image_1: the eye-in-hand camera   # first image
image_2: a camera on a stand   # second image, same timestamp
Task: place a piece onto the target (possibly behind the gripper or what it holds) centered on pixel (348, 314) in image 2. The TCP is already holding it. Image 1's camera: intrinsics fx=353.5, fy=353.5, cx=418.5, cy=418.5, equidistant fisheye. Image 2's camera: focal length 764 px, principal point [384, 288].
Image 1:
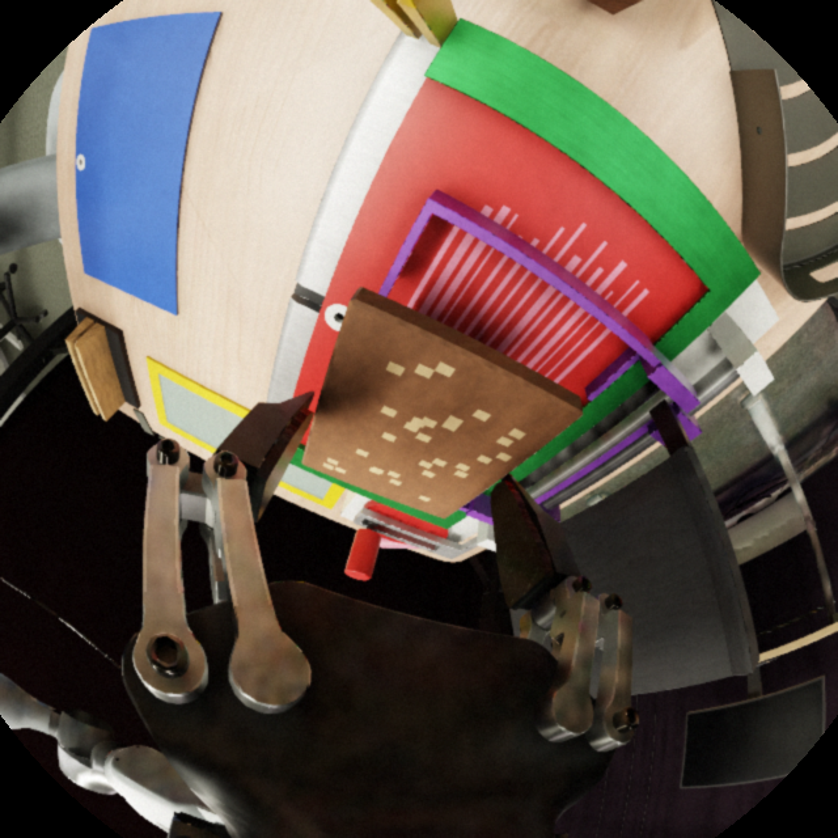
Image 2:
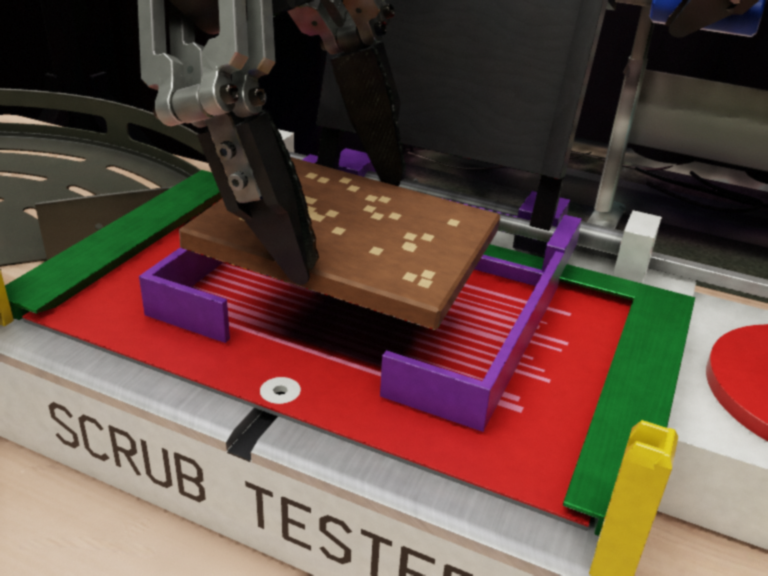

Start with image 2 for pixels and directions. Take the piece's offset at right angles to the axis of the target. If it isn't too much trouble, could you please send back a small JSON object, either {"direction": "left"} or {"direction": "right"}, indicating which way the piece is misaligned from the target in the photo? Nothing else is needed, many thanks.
{"direction": "left"}

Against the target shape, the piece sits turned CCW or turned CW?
CCW

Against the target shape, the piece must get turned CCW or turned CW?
CW

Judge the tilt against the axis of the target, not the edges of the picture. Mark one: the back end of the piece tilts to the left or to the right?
right

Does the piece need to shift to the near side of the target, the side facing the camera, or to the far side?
far

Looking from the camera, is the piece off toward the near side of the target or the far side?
Near side
